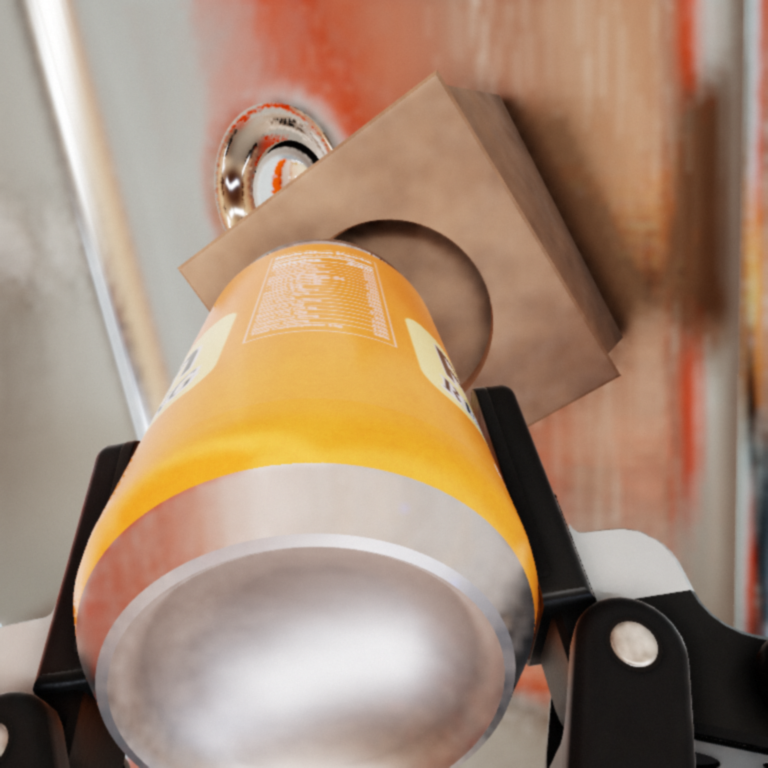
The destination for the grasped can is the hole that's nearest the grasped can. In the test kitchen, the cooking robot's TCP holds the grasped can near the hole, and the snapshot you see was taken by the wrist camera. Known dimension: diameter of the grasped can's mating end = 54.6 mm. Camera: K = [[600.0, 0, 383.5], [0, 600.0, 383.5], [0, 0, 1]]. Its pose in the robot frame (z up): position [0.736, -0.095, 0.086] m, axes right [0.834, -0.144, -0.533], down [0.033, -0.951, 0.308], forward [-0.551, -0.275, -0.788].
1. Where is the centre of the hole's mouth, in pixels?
(388, 326)
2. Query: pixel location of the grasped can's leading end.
(323, 339)
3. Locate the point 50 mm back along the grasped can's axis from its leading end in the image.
(320, 440)
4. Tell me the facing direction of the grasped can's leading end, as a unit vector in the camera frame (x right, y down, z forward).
[-0.08, -0.44, 0.89]
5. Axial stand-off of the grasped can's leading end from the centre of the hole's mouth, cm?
Unclear when looking along the axis: about 0.00 to 1.40 cm. A side view would help.
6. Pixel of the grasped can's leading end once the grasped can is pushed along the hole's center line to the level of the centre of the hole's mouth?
(330, 332)
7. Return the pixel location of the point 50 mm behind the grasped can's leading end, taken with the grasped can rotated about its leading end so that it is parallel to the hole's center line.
(263, 400)
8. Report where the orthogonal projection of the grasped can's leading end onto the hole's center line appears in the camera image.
(384, 333)
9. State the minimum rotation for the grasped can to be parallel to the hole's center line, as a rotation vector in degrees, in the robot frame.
[-10, -10, 5]
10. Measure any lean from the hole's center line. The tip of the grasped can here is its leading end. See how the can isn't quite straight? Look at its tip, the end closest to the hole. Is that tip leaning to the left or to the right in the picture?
Left
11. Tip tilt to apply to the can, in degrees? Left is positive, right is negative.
-11°
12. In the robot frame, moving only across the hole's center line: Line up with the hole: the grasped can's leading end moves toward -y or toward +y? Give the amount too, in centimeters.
-y, 0.03 cm
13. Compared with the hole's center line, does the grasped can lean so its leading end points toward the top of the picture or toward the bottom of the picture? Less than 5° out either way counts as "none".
Up
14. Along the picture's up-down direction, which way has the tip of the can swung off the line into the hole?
Upward
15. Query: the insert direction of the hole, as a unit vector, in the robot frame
[-0.43, 0.00, -0.90]
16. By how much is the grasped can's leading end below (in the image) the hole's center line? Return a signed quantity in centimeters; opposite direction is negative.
0.21
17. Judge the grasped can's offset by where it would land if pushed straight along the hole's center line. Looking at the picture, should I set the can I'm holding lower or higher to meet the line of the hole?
higher
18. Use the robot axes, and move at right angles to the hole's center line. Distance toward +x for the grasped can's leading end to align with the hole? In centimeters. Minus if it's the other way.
1.47
